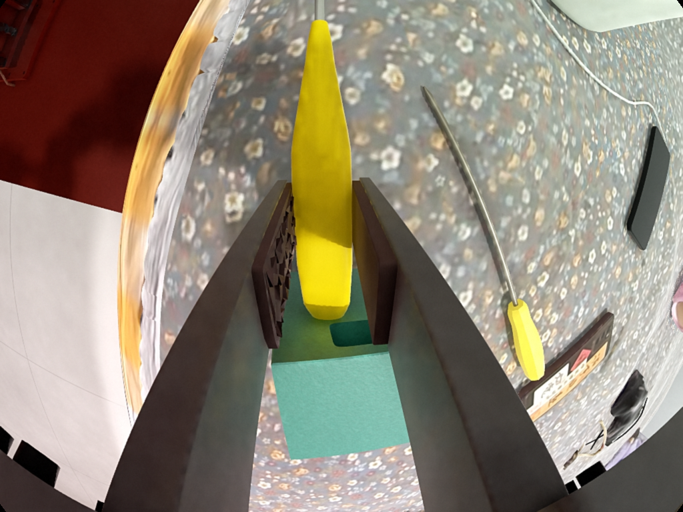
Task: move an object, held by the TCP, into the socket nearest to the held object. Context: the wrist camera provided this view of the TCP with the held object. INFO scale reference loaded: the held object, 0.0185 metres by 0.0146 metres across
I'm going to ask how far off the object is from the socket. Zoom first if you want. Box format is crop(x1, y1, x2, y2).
crop(160, 120, 460, 420)
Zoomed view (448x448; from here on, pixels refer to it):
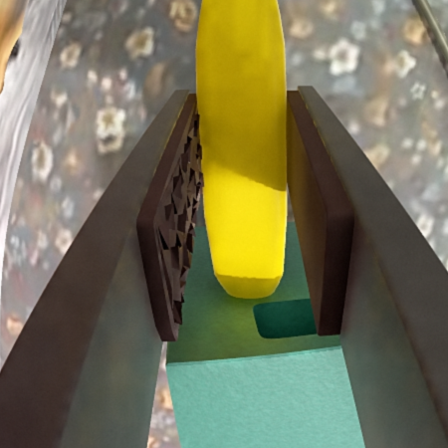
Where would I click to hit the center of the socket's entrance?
(298,316)
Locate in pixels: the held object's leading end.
(250,286)
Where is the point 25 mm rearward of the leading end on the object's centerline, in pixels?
(246,199)
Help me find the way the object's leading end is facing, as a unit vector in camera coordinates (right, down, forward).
[0.01, 0.89, 0.45]
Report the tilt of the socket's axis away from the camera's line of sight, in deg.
59
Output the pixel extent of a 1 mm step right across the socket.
4.3
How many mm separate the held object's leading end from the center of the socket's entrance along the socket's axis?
1.7 mm
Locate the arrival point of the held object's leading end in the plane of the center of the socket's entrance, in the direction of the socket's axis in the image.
(250,292)
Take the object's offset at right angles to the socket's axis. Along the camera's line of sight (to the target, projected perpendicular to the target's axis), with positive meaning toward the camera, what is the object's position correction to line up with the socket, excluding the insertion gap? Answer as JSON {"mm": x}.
{"mm": 12.9}
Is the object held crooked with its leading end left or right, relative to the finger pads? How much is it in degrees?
0°
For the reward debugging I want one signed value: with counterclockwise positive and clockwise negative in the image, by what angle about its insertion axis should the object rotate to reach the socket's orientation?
11°
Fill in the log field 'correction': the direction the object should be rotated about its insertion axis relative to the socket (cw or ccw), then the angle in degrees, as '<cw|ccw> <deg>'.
ccw 11
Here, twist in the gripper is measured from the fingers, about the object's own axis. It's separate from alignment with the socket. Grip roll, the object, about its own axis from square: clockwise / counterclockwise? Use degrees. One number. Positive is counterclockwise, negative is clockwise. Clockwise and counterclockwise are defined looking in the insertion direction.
-5
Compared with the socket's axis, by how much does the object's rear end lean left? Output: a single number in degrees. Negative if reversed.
0
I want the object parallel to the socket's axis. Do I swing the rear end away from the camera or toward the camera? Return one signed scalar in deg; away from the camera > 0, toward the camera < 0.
+11
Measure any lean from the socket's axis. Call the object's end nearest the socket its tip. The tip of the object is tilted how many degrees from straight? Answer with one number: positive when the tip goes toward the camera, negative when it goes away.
-11°
